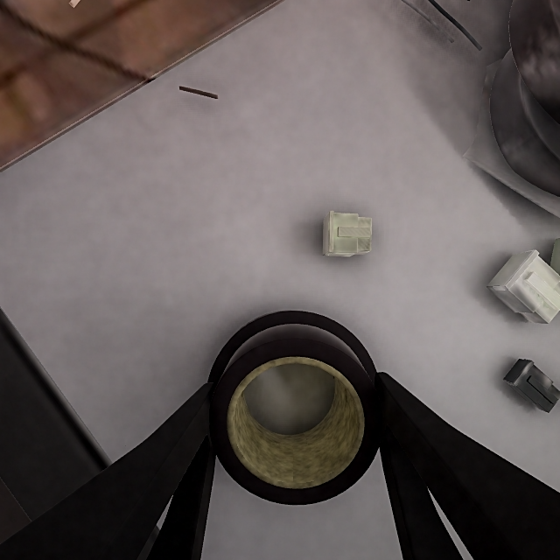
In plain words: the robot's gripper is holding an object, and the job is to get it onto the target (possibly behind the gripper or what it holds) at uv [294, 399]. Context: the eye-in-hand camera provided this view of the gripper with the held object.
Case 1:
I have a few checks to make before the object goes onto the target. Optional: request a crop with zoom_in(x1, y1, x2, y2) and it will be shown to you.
zoom_in(70, 210, 390, 530)
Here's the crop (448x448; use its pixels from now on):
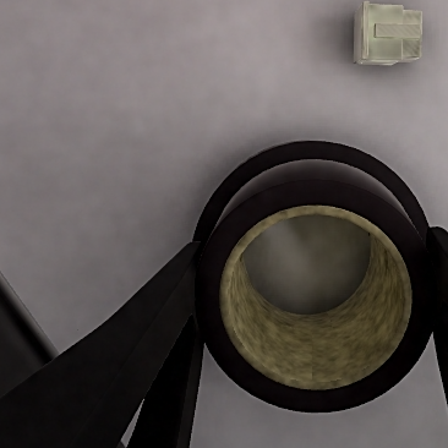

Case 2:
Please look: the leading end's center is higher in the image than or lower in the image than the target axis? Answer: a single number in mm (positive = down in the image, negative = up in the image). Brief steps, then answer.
Leading end at (313, 260), target at (314, 265)
Gap along the axis ≈ 7.8 mm
Pushed straight on, it lands at (310, 252)
Its miss has a component of 13.1 px up in the image
Scale that way ≈ 4.13 px/mm
Offset = 13.1 / 4.13 = 3.2 mm
So: -3.2

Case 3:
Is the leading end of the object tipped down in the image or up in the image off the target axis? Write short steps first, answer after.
Leading end at (313, 260)
10 mm back along its center line: (314, 279)
If it were straight, that would be at (318, 271)
The difference has a component of 8.1 px down in the image
At about 4.8 px/mm, that's 8.1 / 4.8 = 1.7 mm
Its tail end leans asin(1.7 / 10) = 10° that way, so its leading end points up in the image
So: up

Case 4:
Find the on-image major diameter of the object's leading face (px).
207 px

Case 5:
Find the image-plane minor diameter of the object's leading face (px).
198 px

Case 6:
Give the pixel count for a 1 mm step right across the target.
4.0

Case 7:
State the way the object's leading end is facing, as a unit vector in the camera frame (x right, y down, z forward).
[0.03, -0.10, 0.99]

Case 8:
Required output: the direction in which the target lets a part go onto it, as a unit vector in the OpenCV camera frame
[-0.07, 0.07, 1.00]
